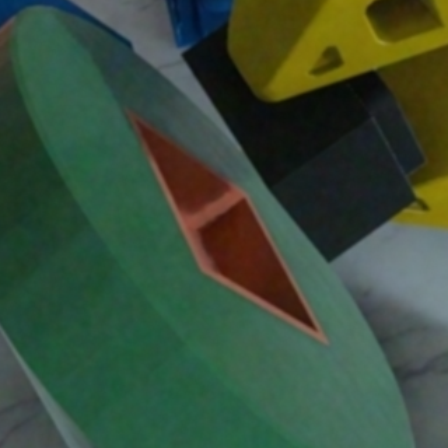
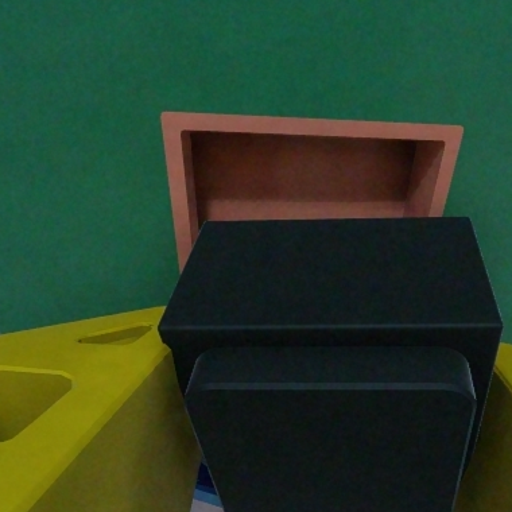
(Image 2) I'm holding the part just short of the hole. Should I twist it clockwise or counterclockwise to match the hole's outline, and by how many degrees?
Clockwise, 8 degrees.
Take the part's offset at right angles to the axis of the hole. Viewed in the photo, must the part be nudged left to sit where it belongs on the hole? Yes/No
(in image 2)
Yes
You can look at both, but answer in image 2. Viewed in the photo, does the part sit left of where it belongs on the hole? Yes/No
No
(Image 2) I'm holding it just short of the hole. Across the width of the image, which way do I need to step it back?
To the left.
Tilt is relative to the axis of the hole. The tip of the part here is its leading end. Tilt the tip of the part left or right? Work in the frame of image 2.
Left
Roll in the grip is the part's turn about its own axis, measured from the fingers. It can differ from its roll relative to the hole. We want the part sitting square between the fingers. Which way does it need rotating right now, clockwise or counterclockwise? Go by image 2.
It needs rotating clockwise, by 7°.
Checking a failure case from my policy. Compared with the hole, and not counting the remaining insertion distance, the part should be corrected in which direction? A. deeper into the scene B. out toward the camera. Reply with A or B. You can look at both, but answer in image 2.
B
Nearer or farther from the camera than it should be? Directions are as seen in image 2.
farther
